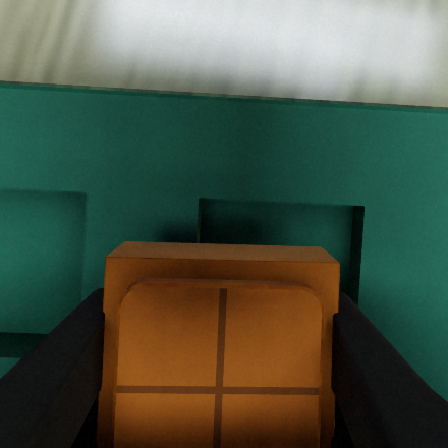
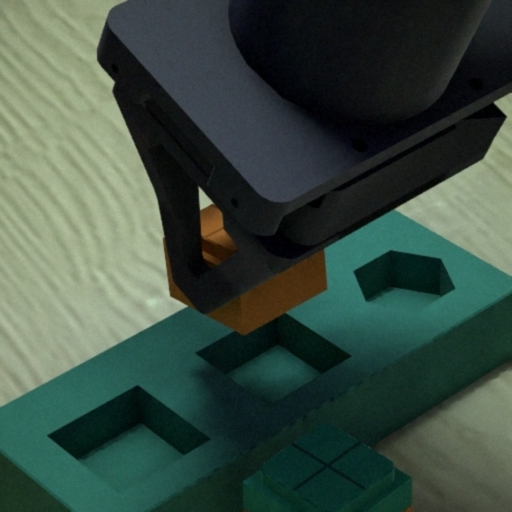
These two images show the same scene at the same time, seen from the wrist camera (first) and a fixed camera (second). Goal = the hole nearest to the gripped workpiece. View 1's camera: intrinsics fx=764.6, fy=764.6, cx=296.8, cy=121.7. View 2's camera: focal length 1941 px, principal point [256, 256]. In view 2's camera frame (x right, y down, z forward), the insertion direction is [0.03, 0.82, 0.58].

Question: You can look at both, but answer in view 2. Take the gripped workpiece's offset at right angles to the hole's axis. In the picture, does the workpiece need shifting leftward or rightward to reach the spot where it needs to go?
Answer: It needs shifting rightward.
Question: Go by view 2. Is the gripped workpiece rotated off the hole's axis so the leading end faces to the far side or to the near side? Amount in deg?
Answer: 5 deg to the near side
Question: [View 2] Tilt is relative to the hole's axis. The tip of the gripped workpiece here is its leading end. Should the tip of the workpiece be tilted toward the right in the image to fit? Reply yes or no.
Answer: no
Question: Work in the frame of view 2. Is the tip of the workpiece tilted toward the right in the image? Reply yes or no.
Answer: yes
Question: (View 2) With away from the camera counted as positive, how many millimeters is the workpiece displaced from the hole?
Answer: -8.5 mm
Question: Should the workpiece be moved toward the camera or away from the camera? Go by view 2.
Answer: away from the camera
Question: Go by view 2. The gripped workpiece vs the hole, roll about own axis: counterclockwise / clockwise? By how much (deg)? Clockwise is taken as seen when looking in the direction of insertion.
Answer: 1 deg counterclockwise
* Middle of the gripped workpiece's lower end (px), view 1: [219, 345]
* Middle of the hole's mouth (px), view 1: [277, 284]
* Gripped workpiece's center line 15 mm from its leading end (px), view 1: [219, 370]
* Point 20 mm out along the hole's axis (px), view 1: [283, 315]
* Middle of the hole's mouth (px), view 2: [273, 354]
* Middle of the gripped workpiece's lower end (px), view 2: [248, 292]
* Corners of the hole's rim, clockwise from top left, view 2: [194, 353], [277, 307], [352, 356], [269, 405]
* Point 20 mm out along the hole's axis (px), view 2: [271, 300]
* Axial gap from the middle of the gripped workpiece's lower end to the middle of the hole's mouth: 29.1 mm
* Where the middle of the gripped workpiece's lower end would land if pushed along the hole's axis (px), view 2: [251, 373]
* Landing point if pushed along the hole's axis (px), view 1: [223, 293]
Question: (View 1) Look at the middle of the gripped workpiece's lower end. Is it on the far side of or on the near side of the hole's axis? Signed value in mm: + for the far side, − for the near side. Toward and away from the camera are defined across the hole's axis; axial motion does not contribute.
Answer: 1.1
